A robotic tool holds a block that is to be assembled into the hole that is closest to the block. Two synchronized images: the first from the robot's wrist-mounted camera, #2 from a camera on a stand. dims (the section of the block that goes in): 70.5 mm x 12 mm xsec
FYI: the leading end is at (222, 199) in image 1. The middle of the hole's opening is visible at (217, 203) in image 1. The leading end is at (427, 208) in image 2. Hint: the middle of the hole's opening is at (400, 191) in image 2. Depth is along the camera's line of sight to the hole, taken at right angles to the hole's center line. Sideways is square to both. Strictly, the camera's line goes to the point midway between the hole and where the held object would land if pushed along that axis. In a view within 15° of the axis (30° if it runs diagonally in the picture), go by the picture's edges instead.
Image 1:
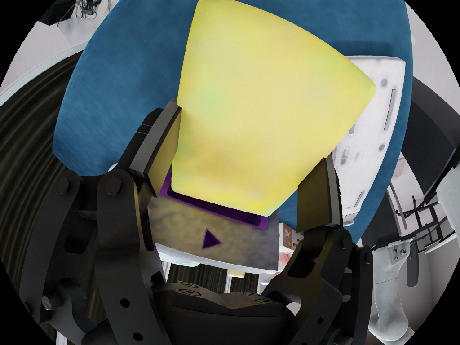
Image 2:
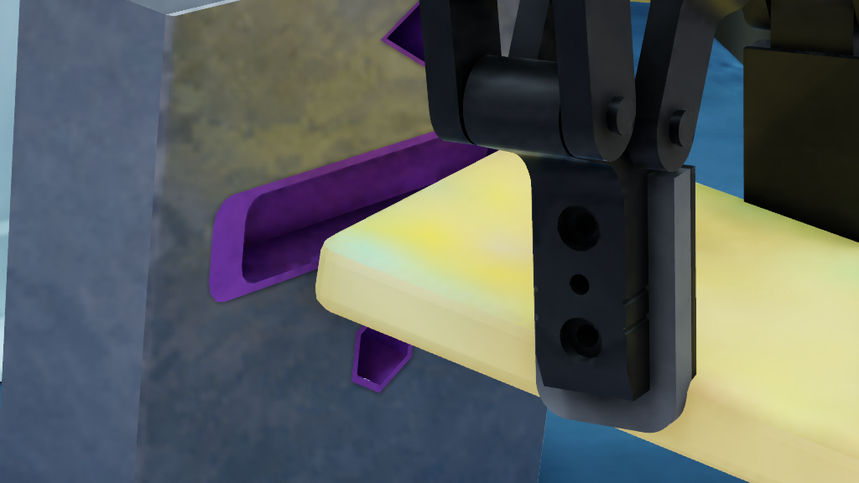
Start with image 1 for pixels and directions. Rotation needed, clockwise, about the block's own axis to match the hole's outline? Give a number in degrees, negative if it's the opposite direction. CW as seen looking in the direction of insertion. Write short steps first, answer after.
Across its leading end, its midline runs from (174, 185) to (267, 211)
Matched to the hole, that would run from (174, 185) to (267, 211)
So it's rolled about 0°
Answer: 0
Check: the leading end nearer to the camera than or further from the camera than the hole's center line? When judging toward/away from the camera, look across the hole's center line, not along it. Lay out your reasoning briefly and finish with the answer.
Image 1: leading end at (222, 199), hole at (217, 203)
Image 2: leading end at (427, 208), hole at (400, 191)
Let g be the gap along the axis, d the offset away from image 1's camera, and s the offset to the right in image 1
s ≈ 0.2 mm
In image 1 it looks 4.1 mm out along the axis: 0.53 g + 0.85 d = 4.1
In image 2 it looks 5.0 mm out along the axis: 0.82 g - 0.02 d - 0.58 s = 5.0
Solving: g = 6.3 mm, d = 0.9 mm
Answer: further
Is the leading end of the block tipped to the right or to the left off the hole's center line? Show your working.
Leading end at (222, 199)
50 mm back along its center line: (249, 145)
If it were straight, that would be at (264, 155)
The difference has a component of 17.4 px to the left
At about 2.14 px/mm, that's 17.4 / 2.14 = 8.1 mm
Its tail end leans asin(8.1 / 50) = 9° that way, so its leading end points to the right
Answer: right
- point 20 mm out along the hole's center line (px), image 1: (229, 191)
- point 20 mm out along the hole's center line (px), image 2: (497, 229)
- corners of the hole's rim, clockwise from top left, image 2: (247, 198), (544, 103), (534, 184), (239, 288)
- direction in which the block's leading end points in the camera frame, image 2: [-0.84, -0.33, 0.42]
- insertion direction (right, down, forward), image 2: [-0.76, -0.31, 0.57]
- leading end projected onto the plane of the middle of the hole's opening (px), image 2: (397, 196)
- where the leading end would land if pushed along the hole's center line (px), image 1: (218, 203)
